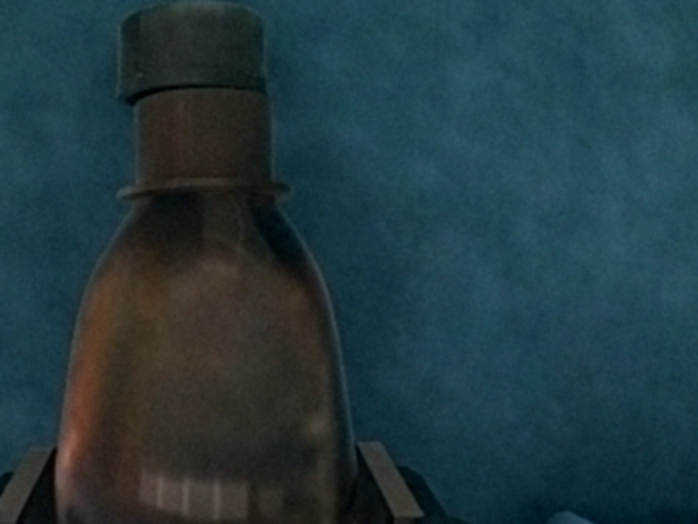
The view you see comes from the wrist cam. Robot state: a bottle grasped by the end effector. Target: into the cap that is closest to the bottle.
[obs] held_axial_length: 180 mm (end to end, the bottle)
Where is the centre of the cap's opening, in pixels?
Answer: x=192, y=98
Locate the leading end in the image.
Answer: x=203, y=104
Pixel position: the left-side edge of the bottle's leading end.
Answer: x=134, y=106
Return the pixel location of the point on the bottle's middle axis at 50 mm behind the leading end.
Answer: x=206, y=366
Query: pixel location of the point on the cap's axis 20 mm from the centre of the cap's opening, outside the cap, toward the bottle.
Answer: x=193, y=189
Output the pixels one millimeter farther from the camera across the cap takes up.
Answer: 0.9
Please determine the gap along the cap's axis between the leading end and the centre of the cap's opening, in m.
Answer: 0.0049 m
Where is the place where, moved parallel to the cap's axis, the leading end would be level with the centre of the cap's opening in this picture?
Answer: x=203, y=80
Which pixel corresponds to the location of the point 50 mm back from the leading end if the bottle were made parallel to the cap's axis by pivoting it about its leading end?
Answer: x=207, y=363
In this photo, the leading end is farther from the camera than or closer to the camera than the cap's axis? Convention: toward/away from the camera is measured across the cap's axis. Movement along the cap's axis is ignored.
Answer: Closer
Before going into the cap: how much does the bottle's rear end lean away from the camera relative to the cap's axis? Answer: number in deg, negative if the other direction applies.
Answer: -4
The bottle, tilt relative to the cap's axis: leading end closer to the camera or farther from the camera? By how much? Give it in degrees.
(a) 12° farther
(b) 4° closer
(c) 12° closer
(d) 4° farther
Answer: d
